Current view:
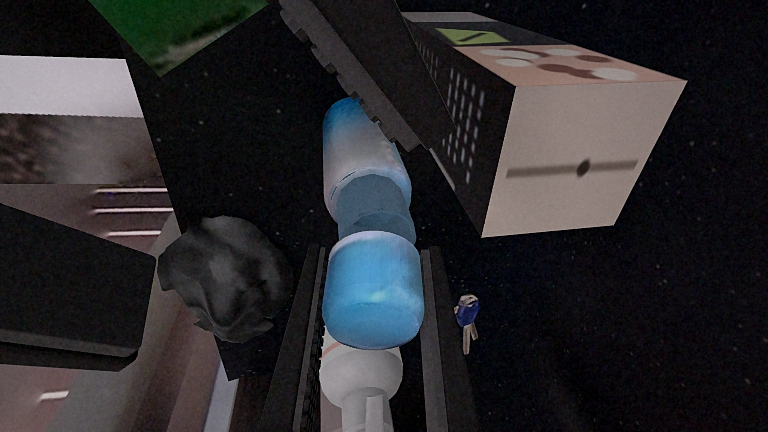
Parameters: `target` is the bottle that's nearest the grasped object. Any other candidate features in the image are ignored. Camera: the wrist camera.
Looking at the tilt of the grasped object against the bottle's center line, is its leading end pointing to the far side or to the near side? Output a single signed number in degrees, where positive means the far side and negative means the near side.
-5
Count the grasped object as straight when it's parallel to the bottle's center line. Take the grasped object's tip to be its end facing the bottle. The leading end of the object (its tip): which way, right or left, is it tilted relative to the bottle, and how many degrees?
Right, 9°
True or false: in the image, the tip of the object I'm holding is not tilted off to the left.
True
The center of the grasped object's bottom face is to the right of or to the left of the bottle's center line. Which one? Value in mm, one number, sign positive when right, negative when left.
-3.5
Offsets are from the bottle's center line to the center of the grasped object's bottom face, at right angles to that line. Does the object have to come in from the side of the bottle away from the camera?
Yes
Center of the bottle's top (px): (378, 241)
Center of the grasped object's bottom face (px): (374, 263)
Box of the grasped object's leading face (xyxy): [328, 230, 419, 290]
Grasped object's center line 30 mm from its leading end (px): (372, 327)
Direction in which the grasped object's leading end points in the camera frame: [0.00, -0.67, 0.74]
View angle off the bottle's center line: 41°
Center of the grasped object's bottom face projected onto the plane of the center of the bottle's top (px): (373, 255)
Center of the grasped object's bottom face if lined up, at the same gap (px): (380, 249)
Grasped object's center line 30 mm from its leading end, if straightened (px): (385, 322)
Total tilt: 10°
